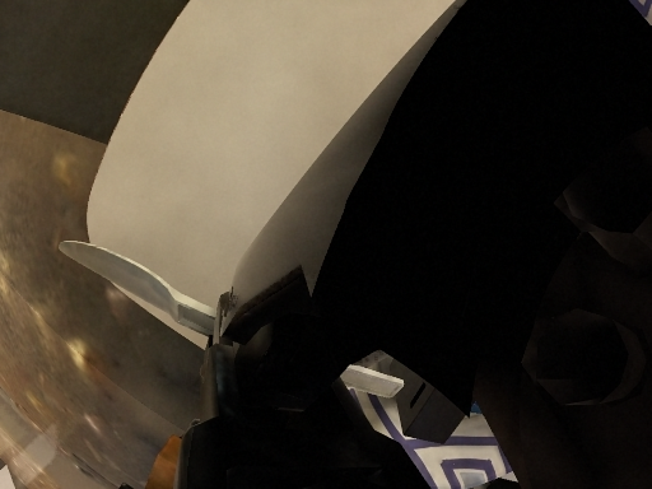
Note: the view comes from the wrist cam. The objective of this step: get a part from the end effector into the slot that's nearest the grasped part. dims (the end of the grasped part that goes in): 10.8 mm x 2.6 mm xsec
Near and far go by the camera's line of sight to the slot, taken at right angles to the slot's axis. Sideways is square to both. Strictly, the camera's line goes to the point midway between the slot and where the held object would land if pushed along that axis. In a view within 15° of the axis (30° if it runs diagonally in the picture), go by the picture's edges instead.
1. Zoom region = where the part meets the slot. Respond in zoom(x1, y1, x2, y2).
zoom(320, 330, 470, 480)
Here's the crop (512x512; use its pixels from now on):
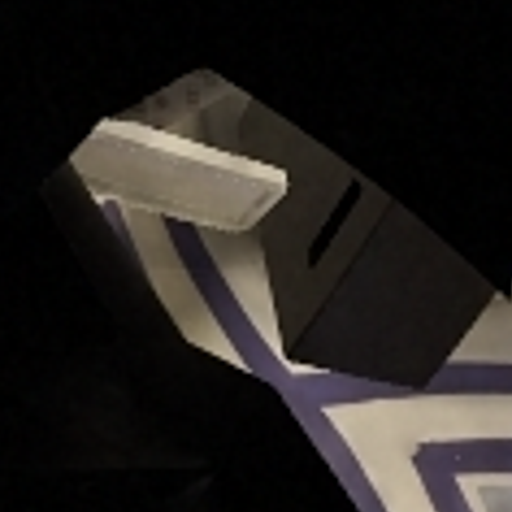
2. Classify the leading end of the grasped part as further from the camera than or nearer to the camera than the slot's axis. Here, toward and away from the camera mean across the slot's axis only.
Nearer
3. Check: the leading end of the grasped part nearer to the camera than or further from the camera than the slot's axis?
Nearer
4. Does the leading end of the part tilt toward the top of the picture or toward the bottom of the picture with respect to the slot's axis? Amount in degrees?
0°
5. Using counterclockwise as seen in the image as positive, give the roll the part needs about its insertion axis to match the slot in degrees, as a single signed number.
23
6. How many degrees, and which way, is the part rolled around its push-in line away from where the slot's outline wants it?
23° clockwise.
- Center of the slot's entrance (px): (333, 223)
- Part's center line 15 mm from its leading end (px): (126, 160)
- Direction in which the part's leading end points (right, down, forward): [0.93, 0.36, 0.00]
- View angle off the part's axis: 69°
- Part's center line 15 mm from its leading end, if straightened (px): (127, 159)
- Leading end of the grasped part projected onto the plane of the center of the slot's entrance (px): (362, 230)
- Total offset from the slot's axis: 7.2 mm
